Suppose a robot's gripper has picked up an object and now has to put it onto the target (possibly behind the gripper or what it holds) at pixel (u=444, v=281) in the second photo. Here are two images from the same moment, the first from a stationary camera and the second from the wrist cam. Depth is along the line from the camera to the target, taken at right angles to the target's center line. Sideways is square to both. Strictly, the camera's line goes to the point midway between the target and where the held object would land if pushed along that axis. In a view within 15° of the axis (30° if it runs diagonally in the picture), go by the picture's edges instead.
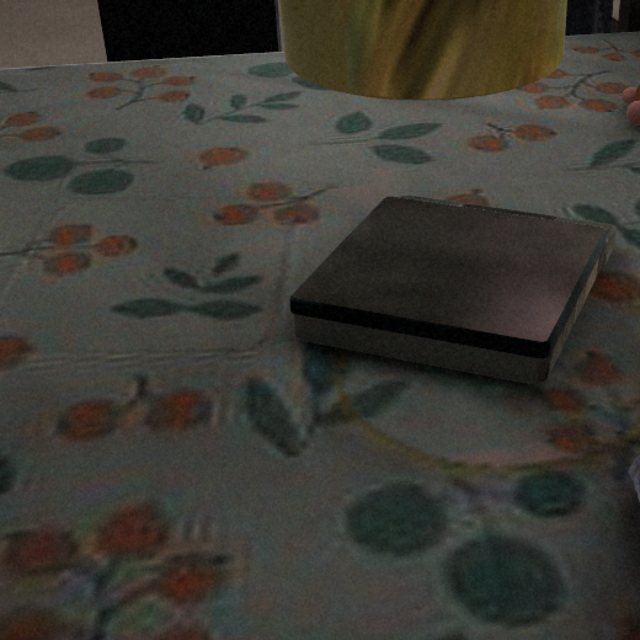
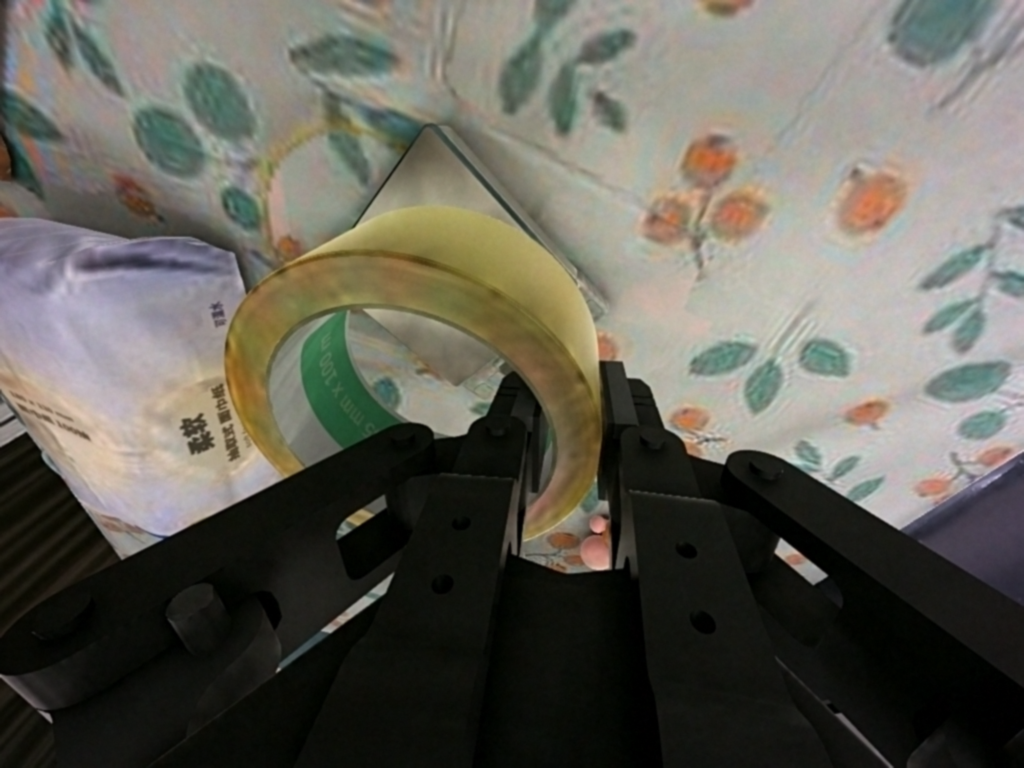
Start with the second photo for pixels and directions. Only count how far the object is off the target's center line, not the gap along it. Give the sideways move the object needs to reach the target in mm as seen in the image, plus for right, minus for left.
-19 mm
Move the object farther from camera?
Yes
